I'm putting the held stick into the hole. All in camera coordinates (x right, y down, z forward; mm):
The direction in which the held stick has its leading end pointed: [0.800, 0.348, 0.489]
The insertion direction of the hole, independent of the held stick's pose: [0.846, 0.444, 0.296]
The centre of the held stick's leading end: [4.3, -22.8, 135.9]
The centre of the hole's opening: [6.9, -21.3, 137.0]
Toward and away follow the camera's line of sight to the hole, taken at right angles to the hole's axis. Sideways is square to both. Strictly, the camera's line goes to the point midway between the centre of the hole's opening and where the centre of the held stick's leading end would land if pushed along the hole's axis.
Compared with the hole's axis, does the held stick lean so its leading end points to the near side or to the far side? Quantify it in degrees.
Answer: far side, 13 degrees
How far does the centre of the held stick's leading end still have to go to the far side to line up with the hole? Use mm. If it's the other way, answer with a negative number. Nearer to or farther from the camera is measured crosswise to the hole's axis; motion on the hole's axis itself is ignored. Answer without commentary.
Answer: 0.2
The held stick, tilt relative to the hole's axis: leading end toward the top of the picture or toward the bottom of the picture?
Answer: up
